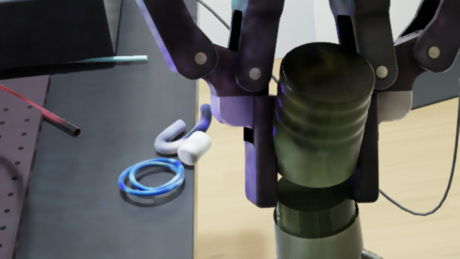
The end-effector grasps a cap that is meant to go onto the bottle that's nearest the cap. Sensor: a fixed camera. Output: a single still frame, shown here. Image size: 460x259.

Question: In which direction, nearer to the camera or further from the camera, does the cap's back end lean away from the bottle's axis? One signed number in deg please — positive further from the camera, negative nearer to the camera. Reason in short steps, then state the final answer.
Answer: If it were straight, the cap would be seen about 56° from end-on
It's seen about 46° from end-on
Its back end leans 56 - 46 = 10° nearer to the camera, so its leading end points further from the camera
So: -10

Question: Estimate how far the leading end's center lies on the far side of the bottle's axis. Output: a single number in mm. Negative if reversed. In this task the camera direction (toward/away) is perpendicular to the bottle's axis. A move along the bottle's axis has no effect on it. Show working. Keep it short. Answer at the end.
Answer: Leading end at (312, 155), bottle at (313, 187)
Gap along the axis ≈ 15.2 mm
Pushed straight on, it lands at (315, 191)
Its miss has a component of 3.6 px nearer to the camera
Scale that way ≈ 1.7 px/mm
Offset = 3.6 / 1.7 = 2.1 mm
So: -2.1

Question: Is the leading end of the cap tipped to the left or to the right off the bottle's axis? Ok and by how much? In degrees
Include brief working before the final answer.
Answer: Leading end at (312, 155)
30 mm back along its center line: (324, 89)
If it were straight, that would be at (304, 79)
The difference has a component of 18.7 px to the right
At about 3.09 px/mm, that's 18.7 / 3.09 = 6.1 mm
Its back end leans asin(6.1 / 30) = 12° that way, so its leading end points to the left
So: 12° left
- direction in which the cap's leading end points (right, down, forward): [-0.09, 0.72, 0.69]
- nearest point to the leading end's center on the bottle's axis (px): (309, 151)
